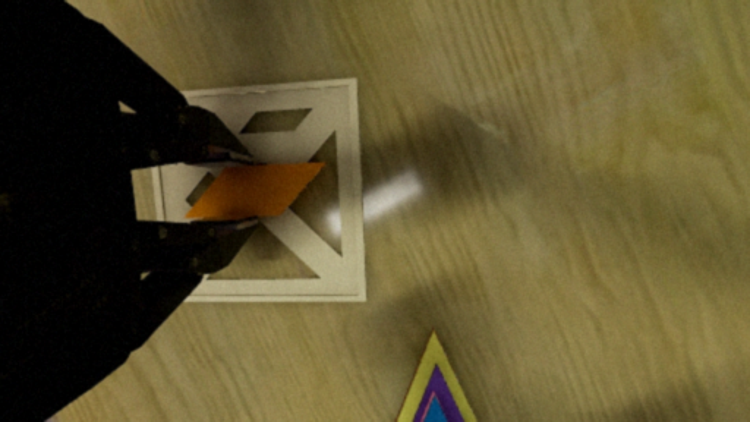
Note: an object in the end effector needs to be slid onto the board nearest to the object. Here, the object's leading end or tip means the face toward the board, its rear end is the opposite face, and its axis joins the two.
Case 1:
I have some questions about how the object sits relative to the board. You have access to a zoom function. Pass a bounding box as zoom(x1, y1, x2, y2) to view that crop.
zoom(50, 0, 460, 410)
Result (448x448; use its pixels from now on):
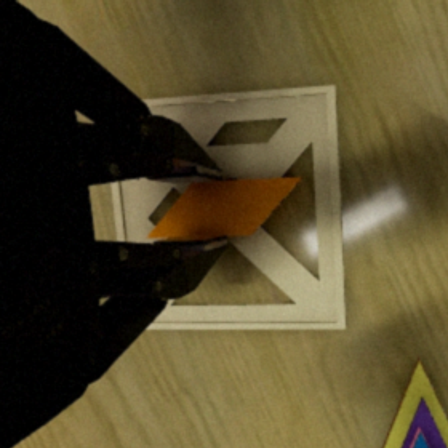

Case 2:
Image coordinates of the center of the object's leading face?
(223, 208)

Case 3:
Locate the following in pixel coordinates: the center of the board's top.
(225, 215)

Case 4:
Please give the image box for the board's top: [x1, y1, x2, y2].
[112, 93, 337, 323]

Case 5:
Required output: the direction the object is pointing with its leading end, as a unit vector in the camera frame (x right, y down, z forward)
[0.08, -0.10, 0.99]

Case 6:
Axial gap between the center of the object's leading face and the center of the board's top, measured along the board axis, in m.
0.0030 m

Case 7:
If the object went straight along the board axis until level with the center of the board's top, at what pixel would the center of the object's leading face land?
(226, 208)
